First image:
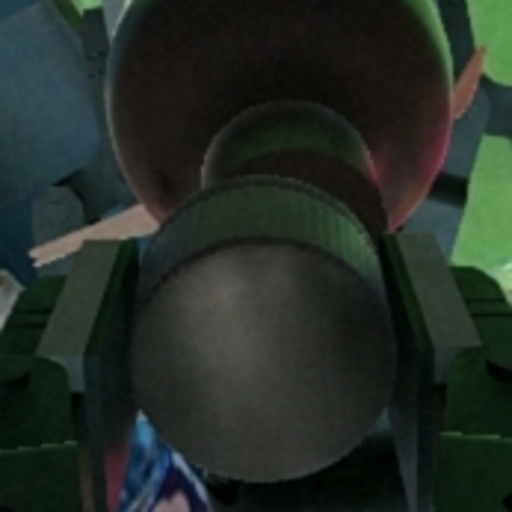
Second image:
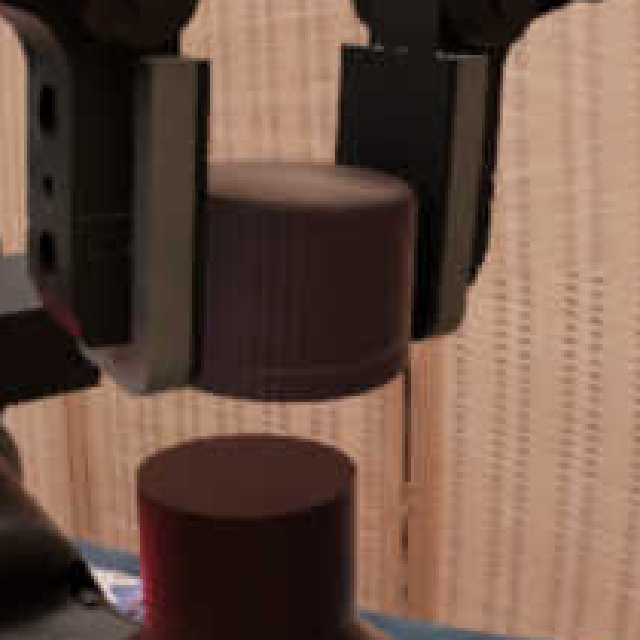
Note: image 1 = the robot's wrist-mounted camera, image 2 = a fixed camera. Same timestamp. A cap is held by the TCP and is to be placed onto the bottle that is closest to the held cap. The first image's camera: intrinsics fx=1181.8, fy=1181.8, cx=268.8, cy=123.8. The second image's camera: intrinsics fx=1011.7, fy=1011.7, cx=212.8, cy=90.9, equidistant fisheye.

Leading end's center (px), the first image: (260, 287)
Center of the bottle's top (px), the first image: (293, 236)
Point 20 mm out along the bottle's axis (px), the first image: (301, 305)
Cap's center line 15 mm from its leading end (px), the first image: (261, 337)
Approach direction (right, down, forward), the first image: [-0.03, -0.36, 0.93]
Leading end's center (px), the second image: (277, 357)
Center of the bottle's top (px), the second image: (246, 470)
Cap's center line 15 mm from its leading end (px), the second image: (282, 242)
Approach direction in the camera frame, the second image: [0.03, 1.00, 0.03]
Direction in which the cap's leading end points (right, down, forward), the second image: [-0.02, 0.99, 0.10]
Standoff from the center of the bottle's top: 14.2 mm
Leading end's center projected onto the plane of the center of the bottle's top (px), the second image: (278, 460)
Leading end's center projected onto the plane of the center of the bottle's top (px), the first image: (258, 239)
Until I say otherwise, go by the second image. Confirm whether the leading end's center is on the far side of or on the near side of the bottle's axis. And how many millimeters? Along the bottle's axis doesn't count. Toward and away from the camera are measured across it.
3.0 mm to the far side
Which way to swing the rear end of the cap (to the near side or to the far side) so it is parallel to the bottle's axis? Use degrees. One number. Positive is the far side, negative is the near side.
+4.0
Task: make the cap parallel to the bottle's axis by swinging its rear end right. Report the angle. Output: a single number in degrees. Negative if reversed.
-3.1
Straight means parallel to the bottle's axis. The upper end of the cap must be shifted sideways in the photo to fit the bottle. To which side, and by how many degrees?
Left, 3.1°
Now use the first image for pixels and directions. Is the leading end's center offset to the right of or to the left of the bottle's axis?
Left
